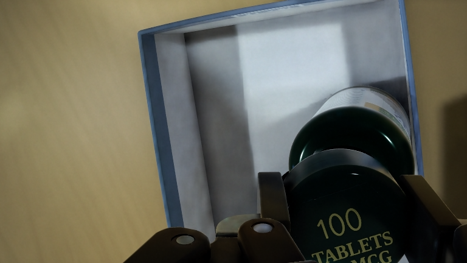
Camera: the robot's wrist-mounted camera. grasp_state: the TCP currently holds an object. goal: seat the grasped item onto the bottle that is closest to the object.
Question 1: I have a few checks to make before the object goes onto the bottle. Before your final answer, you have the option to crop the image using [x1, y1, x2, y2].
[250, 93, 420, 263]
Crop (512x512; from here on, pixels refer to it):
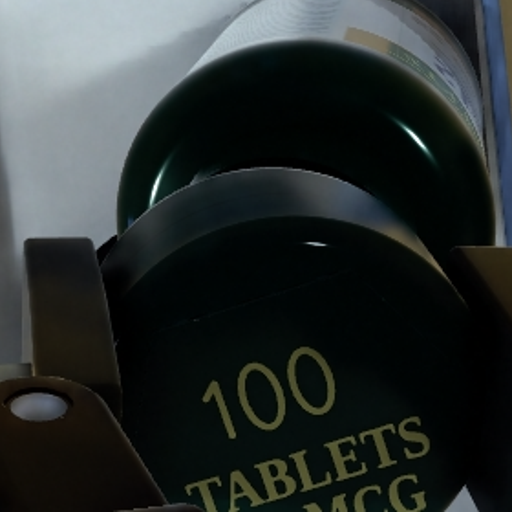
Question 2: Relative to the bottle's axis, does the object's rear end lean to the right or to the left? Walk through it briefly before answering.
Leading end at x=262, y=337
10 mm back along its center line: x=277, y=379
If it were straight, that would be at x=252, y=369
The difference has a component of 26.5 px to the right
At about 10.02 px/mm, that's 26.5 / 10.02 = 2.6 mm
Its rear end leans asin(2.6 / 10) = 15° that way, so its leading end points to the left
Final answer: right
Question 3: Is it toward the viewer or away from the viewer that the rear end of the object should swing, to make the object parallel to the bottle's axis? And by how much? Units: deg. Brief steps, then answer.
Leading end at x=262, y=337
10 mm back along its center line: x=277, y=379
If it were straight, that would be at x=252, y=369
The difference has a component of 2.4 px away from the viewer
At about 9.15 px/mm, that's 2.4 / 9.15 = 0.3 mm
Its rear end leans asin(0.3 / 10) = 2° that way, so its leading end points toward the viewer
Final answer: 2° toward
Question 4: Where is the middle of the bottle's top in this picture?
x=281, y=282
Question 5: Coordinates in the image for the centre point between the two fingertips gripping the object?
x=259, y=322
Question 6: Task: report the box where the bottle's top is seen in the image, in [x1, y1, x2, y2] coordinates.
[153, 156, 415, 405]
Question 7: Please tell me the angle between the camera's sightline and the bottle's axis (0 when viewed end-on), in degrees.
18
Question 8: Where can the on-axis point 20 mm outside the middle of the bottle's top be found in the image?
x=264, y=336
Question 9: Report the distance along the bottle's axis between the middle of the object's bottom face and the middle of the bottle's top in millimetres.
20.0 mm
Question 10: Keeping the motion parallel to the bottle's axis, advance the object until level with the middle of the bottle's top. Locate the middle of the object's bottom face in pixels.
x=279, y=283
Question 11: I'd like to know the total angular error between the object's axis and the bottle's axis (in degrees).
15
